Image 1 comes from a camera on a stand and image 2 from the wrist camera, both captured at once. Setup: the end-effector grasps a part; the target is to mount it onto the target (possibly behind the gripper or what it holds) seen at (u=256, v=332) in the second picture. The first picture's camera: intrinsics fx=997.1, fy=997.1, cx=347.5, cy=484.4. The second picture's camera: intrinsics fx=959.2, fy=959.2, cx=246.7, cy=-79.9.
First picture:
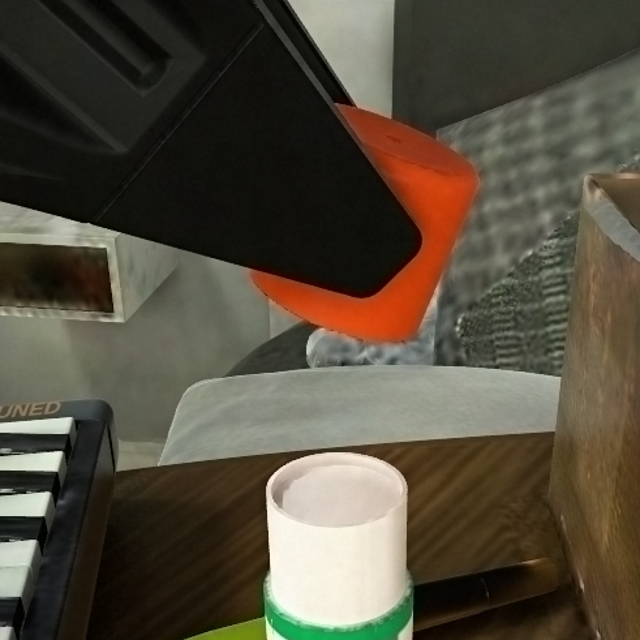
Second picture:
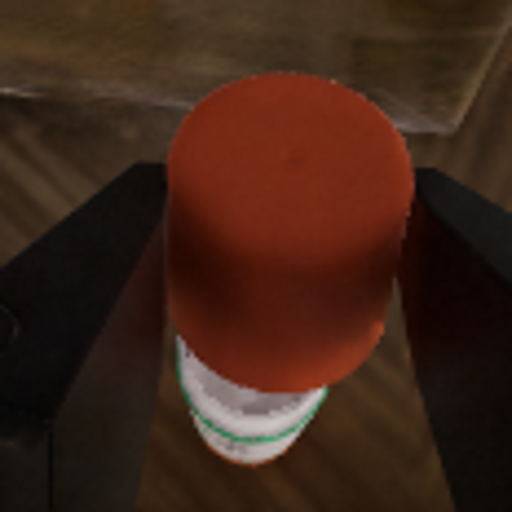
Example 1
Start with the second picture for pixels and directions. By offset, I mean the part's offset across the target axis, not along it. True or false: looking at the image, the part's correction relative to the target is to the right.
False

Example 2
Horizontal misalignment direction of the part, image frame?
right

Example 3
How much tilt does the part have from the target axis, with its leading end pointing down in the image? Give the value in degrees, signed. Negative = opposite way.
+21

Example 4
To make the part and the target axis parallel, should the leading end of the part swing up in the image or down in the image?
Up

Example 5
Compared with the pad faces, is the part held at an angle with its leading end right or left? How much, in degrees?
0 deg

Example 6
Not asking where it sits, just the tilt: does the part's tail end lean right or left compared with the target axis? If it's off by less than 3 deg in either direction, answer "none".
none

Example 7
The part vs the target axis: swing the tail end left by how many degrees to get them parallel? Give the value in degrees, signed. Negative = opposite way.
+2

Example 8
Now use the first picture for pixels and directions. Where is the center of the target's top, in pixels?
(336, 487)

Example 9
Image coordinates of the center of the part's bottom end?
(334, 296)

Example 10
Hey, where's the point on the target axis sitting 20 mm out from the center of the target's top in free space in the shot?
(334, 375)

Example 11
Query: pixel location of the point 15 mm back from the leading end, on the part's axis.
(371, 197)

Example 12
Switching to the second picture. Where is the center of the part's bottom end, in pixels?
(277, 285)

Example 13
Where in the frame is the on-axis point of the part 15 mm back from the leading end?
(285, 206)

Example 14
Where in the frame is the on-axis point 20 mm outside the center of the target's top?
(259, 307)

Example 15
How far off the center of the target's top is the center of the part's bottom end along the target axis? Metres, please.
0.0334 m

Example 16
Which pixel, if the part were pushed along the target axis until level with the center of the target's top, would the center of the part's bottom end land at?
(269, 332)

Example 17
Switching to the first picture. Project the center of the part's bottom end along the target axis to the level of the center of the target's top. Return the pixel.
(338, 493)
